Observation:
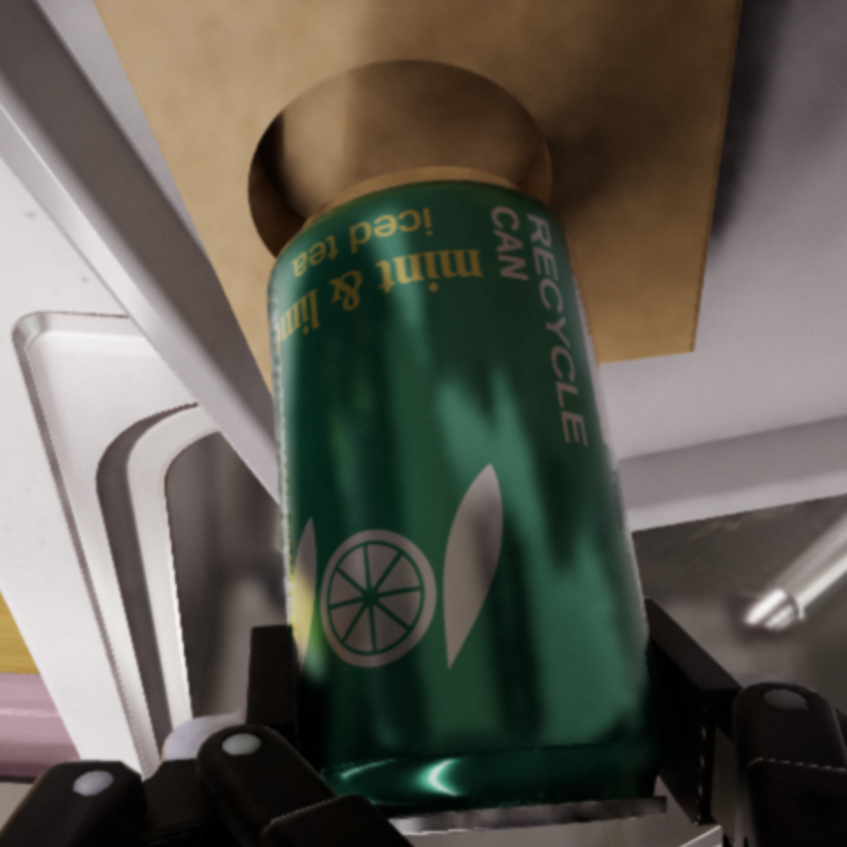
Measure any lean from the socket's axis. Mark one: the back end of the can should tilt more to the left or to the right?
left
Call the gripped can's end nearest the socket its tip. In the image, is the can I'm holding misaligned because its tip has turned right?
No
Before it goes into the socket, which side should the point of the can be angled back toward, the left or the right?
It should be angled back toward the right.
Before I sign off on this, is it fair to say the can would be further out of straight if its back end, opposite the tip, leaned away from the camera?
Yes
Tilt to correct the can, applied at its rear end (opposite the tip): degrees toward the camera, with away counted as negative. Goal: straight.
14°
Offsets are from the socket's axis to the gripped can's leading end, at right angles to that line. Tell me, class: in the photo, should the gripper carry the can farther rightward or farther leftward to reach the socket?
It should carry it farther leftward.
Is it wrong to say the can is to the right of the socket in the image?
No
